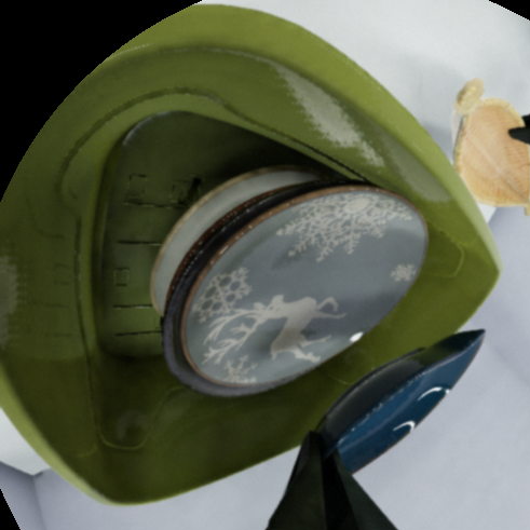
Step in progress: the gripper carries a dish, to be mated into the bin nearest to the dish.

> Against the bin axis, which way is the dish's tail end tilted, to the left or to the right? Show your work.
Leading end at [367, 403]
30 mm back along its center line: [391, 431]
If it were straight, that would be at [389, 433]
The difference has a component of 2.4 px to the right
At about 1.29 px/mm, that's 2.4 / 1.29 = 1.9 mm
Its tail end leans asin(1.9 / 30) = 4° that way, so its leading end points to the left
Answer: Right

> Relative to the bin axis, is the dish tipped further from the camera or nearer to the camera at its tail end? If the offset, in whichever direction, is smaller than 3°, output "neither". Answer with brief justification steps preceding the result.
If it were straight, the dish would be seen about 81° from end-on
It's seen about 73° from end-on
Its tail end leans 81 - 73 = 8° nearer to the camera, so its leading end points further from the camera
Answer: Nearer
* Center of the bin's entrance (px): [352, 379]
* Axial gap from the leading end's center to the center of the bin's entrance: 18.1 mm
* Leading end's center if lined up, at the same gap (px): [366, 398]
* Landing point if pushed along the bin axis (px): [354, 386]
